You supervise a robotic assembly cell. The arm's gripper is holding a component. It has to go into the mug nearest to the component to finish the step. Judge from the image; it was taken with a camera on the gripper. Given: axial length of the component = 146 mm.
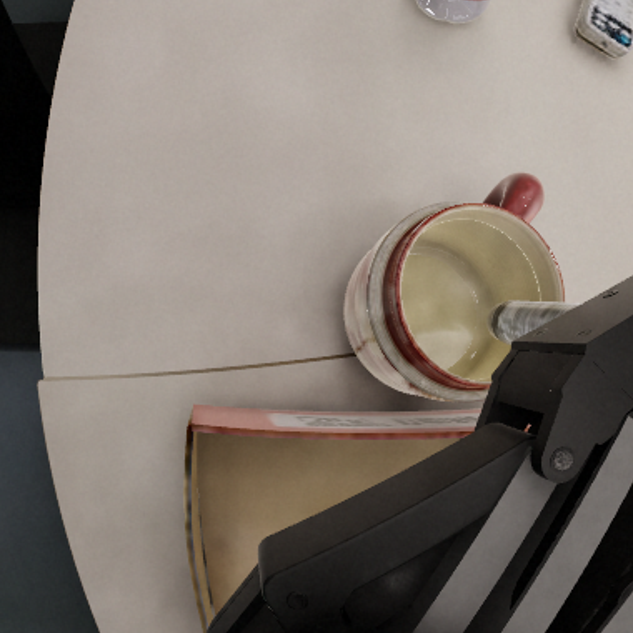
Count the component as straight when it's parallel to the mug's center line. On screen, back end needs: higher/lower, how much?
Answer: Higher, 7.8°

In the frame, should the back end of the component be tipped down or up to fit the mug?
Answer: up

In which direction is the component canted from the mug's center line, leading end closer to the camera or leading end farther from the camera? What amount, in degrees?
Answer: Farther, 6.0°

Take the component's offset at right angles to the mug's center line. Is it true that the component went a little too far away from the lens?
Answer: Yes

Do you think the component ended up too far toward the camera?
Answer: No

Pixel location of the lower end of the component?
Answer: [503, 321]

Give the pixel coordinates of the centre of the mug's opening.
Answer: [486, 293]

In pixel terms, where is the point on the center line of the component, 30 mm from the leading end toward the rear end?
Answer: [535, 325]

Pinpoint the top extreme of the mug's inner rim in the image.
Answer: [462, 209]

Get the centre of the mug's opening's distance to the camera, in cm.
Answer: 22.0 cm

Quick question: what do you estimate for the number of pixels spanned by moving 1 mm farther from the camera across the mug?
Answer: 2.2
